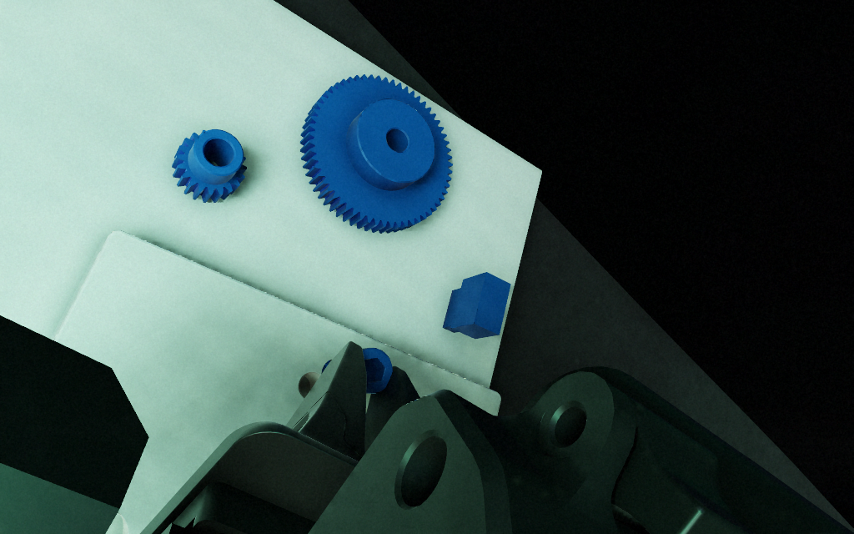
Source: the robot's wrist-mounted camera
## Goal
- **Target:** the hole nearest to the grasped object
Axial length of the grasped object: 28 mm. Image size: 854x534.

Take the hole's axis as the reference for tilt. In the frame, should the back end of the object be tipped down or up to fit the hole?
up
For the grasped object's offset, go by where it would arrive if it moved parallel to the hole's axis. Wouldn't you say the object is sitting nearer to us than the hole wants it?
No
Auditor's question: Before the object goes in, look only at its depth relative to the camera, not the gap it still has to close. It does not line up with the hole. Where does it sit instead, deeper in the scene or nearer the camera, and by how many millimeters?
Deeper in the scene, 2.6 mm
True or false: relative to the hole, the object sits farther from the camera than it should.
True
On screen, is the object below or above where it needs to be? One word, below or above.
above
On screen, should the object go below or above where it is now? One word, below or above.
below
